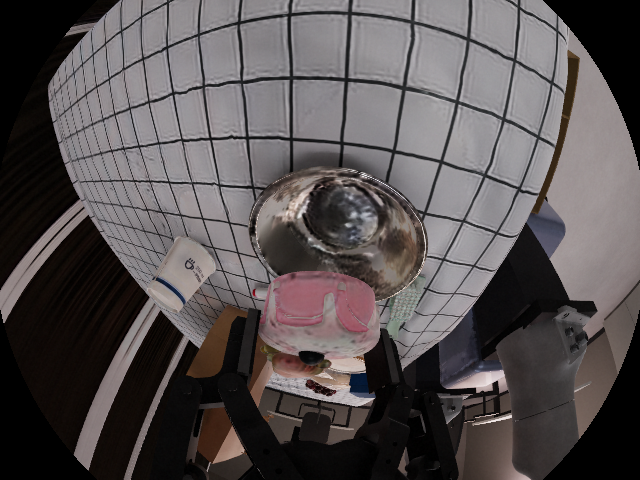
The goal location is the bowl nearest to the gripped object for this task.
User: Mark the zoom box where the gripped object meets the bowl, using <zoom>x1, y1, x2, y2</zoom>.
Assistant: <zoom>100, 50, 490, 440</zoom>
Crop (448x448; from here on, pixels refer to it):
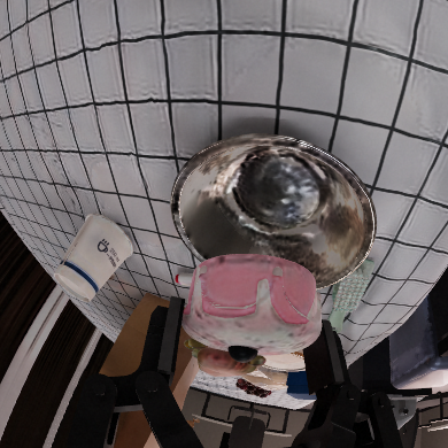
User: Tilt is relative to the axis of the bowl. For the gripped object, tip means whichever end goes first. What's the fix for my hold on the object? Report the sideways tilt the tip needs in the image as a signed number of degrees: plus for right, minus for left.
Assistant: 9°
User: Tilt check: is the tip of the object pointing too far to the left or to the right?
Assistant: left
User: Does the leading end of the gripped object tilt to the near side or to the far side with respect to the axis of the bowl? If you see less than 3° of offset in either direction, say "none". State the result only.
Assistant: near side
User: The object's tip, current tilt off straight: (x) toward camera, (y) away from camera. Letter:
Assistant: x
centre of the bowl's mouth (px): [268, 235]
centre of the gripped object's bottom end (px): [256, 278]
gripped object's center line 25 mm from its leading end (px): [252, 323]
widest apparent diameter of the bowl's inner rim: 196 px
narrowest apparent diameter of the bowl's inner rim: 145 px
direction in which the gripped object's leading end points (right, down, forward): [0.08, -0.82, 0.57]
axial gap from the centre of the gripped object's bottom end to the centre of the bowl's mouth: 34 mm
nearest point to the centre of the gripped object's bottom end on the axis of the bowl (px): [257, 279]
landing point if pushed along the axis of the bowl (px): [267, 235]
